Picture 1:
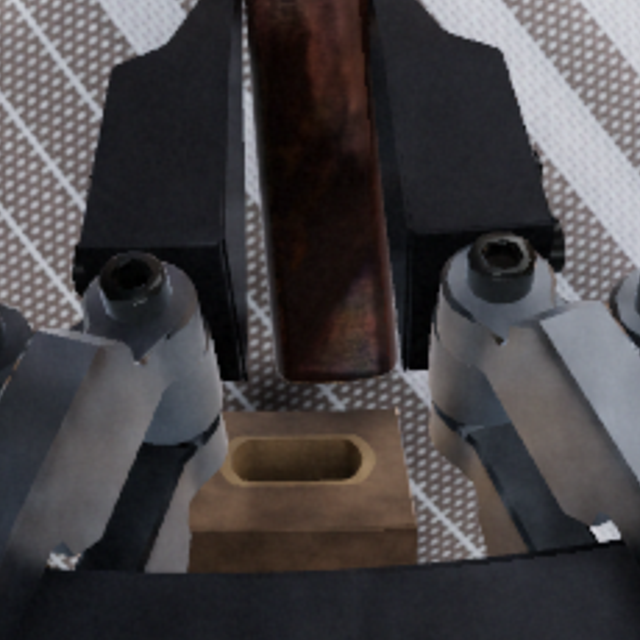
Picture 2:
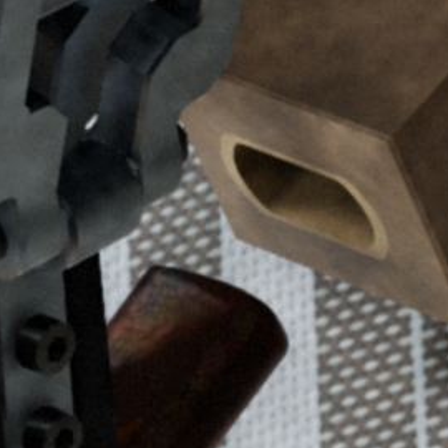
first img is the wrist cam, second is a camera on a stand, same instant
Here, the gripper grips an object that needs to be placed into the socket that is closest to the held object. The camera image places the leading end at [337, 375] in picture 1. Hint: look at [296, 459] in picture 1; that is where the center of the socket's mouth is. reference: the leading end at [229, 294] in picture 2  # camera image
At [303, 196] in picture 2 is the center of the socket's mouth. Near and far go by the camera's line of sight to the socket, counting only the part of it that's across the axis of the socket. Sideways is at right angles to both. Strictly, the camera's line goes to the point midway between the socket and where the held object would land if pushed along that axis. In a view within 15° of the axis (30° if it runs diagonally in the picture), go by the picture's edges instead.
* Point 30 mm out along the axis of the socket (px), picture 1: [289, 276]
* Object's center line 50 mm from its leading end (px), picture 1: [311, 40]
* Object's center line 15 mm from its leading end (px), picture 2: [149, 403]
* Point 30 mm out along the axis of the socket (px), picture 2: [122, 396]
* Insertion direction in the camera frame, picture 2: [0.60, -0.68, 0.42]
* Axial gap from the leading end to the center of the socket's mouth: 9.3 mm
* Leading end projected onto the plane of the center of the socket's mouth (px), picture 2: [284, 233]
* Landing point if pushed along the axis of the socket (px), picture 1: [338, 426]

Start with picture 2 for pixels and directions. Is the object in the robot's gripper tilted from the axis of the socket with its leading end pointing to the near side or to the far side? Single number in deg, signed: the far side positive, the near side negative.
-1

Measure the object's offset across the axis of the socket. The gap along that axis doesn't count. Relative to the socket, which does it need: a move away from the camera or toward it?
toward

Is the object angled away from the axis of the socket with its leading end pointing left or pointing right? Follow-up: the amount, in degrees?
Left, 5 degrees

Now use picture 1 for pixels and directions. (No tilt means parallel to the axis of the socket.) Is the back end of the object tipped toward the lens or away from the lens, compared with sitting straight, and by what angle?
Away from the lens, 4°

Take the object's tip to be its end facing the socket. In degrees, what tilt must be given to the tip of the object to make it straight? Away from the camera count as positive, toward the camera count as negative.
+4°

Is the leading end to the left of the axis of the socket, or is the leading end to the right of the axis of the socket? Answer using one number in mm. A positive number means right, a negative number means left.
6.4
